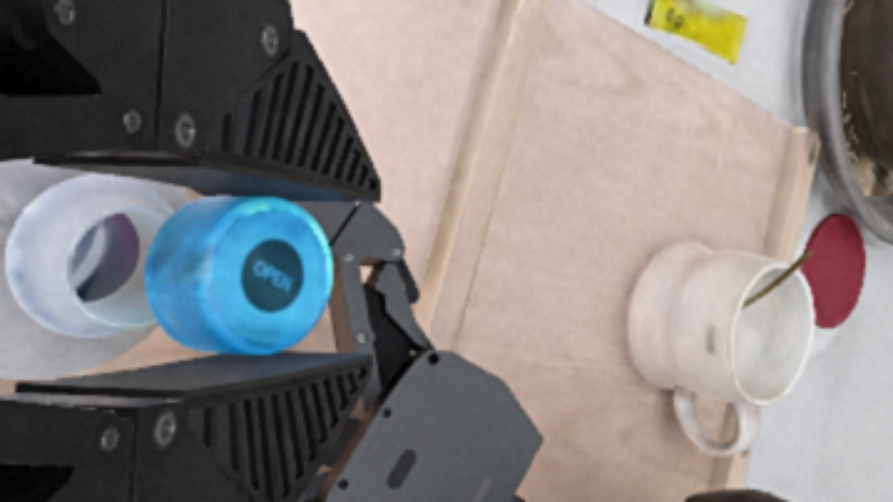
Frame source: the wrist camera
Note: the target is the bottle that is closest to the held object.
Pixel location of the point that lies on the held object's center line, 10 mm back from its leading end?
(249, 274)
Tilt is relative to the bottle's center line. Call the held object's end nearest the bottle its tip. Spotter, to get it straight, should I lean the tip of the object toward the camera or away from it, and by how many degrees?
Away from the camera, 7°
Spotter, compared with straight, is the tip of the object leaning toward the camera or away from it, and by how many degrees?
Toward the camera, 7°
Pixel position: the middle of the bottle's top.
(132, 266)
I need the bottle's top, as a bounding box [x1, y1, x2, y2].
[61, 202, 196, 330]
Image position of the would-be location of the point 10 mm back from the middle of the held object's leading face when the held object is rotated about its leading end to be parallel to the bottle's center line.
(241, 280)
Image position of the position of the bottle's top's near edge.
(65, 246)
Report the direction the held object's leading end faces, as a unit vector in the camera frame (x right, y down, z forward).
[-0.86, 0.01, 0.52]
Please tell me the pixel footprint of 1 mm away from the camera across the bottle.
5.3
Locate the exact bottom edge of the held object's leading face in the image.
(195, 350)
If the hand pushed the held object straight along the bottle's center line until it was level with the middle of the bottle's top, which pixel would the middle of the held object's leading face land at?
(199, 268)
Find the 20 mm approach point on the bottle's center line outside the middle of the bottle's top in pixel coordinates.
(178, 280)
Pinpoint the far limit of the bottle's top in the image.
(193, 283)
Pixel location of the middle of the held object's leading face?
(217, 273)
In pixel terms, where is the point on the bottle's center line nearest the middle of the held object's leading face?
(149, 271)
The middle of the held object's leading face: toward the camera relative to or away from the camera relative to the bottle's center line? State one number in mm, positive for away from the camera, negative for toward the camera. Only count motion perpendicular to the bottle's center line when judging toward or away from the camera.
12.7
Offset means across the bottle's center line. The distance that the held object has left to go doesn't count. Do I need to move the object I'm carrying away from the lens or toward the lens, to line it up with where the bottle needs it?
I need to move it toward the lens.
